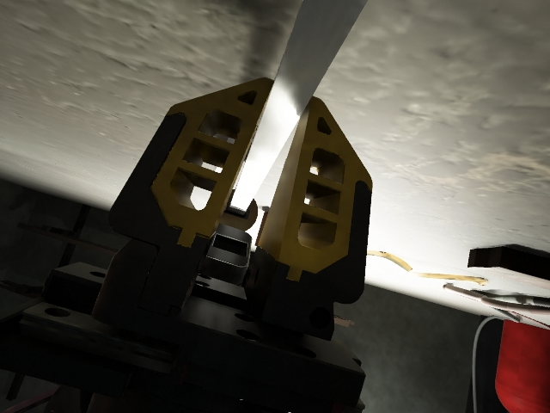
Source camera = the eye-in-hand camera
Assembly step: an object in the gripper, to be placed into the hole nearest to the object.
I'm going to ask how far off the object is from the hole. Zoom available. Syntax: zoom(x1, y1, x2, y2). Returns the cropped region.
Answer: zoom(200, 150, 300, 250)
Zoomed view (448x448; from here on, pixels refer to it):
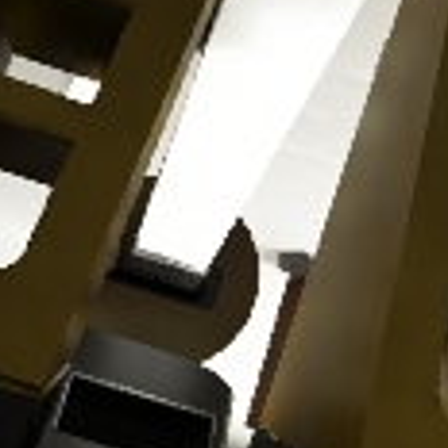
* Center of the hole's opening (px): (160, 272)
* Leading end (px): (168, 259)
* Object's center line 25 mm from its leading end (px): (183, 227)
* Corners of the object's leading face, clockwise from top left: (134, 244), (205, 265), (203, 274), (131, 253)
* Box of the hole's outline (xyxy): [106, 240, 214, 305]
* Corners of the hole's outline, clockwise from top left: (117, 240), (214, 270), (203, 305), (106, 275)
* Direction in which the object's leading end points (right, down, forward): [-0.21, 0.23, 0.95]

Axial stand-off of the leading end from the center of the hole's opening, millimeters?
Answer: Can't tell exactly from nearly end-on: roughly 0 to 30 mm. A side view would settle it.
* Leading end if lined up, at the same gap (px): (163, 267)
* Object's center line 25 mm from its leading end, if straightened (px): (178, 241)
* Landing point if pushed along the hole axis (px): (165, 265)

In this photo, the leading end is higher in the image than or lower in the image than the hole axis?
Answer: Higher

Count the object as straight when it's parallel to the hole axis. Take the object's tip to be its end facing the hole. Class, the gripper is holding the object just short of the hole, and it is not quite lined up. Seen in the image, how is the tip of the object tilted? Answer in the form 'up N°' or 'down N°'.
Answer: down 6°

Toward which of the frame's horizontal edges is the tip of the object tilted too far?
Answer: Toward the bottom edge

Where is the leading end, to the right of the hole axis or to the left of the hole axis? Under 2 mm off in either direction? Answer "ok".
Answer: ok

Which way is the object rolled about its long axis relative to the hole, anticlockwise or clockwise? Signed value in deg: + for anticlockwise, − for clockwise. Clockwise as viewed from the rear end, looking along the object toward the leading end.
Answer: 1

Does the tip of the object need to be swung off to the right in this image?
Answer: Yes.
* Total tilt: 6°
